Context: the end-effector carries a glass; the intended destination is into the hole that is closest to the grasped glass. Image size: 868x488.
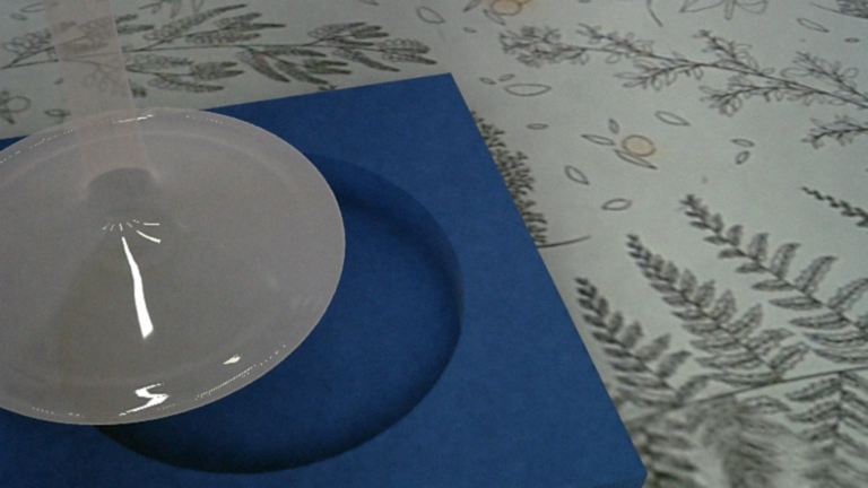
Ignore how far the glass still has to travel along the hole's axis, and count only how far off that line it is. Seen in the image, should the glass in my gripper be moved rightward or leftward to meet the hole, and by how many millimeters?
Rightward, 18.7 mm

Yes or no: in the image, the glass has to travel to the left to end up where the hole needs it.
No

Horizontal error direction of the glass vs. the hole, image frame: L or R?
L

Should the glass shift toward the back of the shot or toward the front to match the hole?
Toward the front

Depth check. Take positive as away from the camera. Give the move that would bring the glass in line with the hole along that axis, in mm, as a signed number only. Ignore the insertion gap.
-8.2
